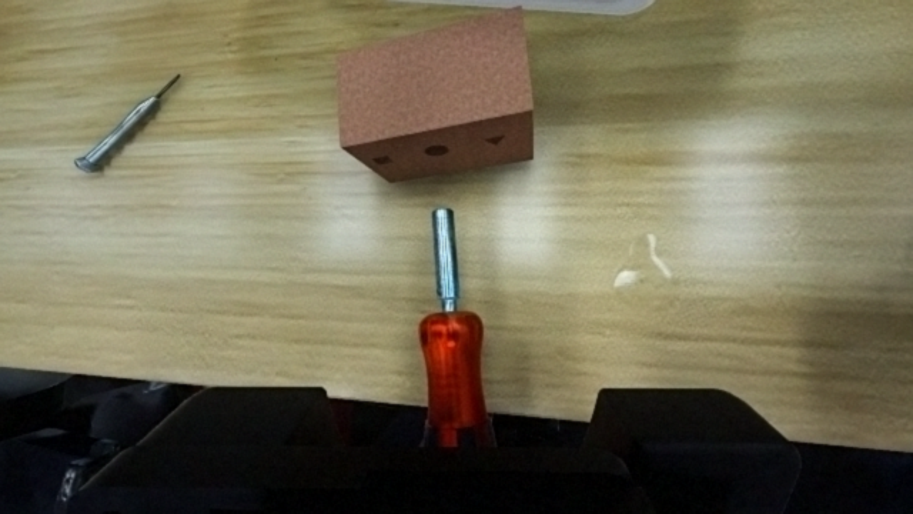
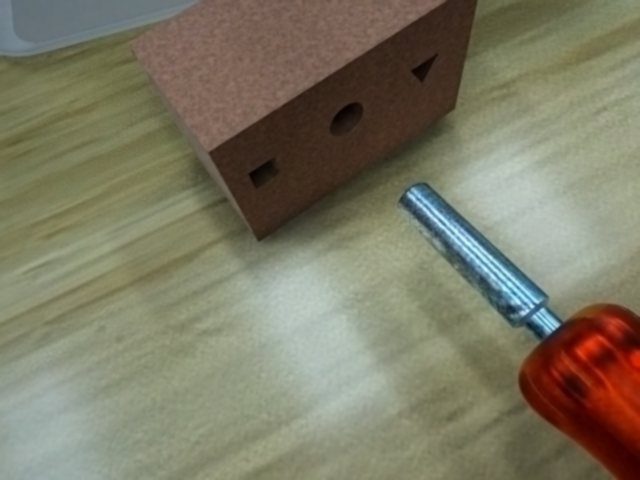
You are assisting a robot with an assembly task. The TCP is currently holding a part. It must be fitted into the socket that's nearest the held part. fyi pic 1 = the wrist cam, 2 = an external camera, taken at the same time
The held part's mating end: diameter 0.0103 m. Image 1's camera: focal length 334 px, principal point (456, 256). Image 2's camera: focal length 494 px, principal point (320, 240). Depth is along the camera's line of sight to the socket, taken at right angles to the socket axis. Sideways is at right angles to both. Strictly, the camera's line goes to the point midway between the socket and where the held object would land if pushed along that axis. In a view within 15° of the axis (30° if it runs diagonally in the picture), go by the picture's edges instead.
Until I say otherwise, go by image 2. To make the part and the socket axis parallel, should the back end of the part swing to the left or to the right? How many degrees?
3° left

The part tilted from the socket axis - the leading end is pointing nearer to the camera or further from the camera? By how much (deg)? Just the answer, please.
4° further

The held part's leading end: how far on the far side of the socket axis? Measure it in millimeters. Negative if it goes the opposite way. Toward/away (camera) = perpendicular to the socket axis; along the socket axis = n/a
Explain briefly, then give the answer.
Image 2: leading end at (411, 196), socket at (346, 119)
Image 1: leading end at (442, 211), socket at (436, 150)
Let g be the gap along the axis, d the offset away from image 2's camera, and s the offset to the right in image 2
s ≈ -1.5 mm
In image 2 it looks 25.5 mm out along the axis: 0.85 g + 0.52 d = 25.5
In image 1 it looks 0.4 mm across the axis (right is positive): 0.59 d + 0.81 s = 0.4
Solving: g = 28.3 mm, d = 2.7 mm
=> +2.7

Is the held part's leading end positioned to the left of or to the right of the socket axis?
left

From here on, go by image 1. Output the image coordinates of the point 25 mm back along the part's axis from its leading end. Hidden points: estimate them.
(446, 264)

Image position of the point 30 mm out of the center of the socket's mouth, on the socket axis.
(441, 213)

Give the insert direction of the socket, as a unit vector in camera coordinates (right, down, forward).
[-0.08, -0.99, 0.11]

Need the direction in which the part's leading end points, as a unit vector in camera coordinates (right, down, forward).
[-0.08, -0.98, 0.19]

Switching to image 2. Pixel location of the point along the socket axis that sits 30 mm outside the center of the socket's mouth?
(417, 195)

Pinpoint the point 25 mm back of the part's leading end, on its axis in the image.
(481, 265)

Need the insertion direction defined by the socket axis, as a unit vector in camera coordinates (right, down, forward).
[-0.57, -0.72, 0.39]

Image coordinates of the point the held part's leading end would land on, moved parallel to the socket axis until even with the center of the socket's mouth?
(346, 127)

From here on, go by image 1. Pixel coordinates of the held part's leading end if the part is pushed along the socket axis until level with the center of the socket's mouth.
(437, 153)
